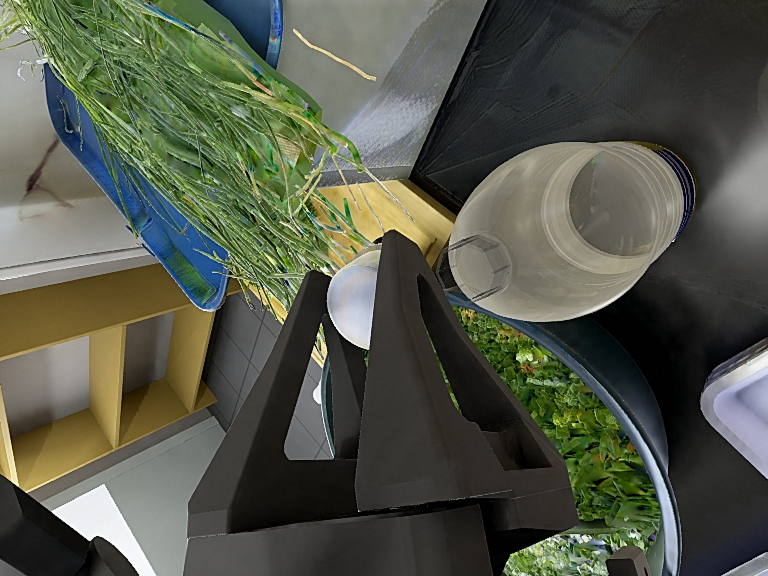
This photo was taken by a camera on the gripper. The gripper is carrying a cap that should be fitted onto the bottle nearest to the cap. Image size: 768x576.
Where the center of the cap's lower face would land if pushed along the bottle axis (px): x=441, y=268
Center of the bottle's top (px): x=463, y=273
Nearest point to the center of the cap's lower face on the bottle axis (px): x=413, y=295
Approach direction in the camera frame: [0.63, -0.24, 0.74]
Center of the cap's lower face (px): x=389, y=289
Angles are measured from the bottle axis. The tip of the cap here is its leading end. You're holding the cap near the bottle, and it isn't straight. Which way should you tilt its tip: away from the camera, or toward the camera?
toward
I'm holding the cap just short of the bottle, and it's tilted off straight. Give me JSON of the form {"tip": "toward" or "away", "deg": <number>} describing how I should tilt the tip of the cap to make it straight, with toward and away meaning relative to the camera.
{"tip": "toward", "deg": 12}
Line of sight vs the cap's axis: 31°
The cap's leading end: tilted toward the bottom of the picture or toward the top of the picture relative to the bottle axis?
Up
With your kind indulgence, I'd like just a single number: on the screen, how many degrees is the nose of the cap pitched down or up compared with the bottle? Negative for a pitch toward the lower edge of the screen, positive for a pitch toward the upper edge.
+11°
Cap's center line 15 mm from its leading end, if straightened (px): x=360, y=300
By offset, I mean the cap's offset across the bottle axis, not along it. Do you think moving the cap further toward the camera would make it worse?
No
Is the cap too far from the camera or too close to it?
Too far from the camera, by 8.8 mm.
